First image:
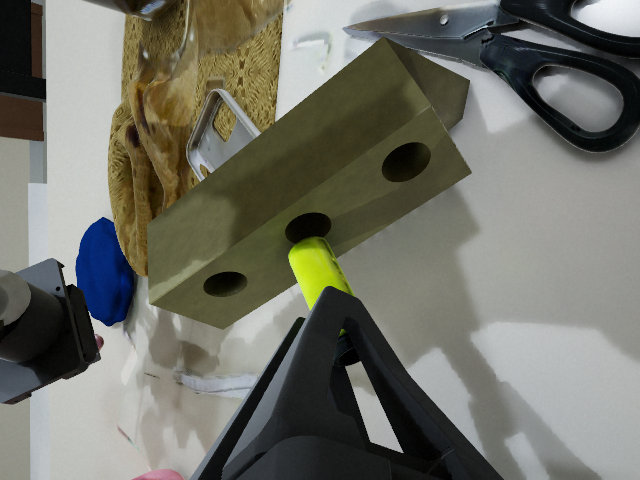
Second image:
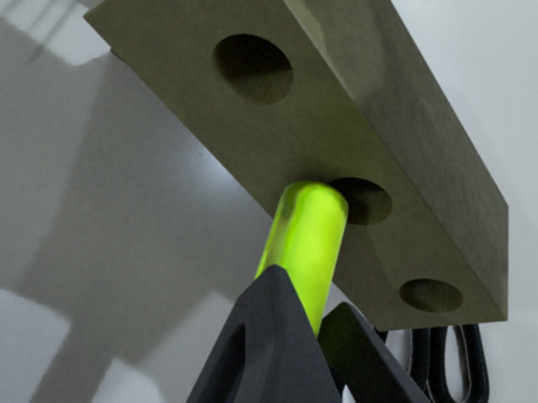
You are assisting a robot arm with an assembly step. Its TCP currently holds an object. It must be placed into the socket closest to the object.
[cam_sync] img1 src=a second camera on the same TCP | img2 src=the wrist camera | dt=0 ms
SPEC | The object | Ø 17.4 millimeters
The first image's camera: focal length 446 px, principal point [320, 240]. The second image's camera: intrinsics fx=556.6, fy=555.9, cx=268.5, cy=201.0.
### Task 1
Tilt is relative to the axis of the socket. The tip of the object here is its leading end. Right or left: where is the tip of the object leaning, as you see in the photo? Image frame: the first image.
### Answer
left
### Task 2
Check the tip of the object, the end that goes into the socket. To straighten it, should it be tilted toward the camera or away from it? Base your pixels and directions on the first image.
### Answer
Away from it
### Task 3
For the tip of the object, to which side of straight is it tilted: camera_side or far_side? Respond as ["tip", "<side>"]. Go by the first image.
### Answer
["tip", "camera_side"]
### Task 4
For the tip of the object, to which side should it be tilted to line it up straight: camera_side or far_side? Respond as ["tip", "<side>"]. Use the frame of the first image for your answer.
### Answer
["tip", "far_side"]
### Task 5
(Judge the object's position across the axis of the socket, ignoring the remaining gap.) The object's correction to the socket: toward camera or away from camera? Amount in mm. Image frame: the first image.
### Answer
Toward camera, 9 mm.
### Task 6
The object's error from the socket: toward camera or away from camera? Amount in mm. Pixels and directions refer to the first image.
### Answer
Away from camera, 9 mm.
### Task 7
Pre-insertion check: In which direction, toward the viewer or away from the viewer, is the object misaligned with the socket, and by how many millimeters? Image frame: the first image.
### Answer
Away from the viewer, 9 mm
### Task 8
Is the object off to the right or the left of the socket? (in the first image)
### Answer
It's off to the left.
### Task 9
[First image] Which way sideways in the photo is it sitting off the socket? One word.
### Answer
left
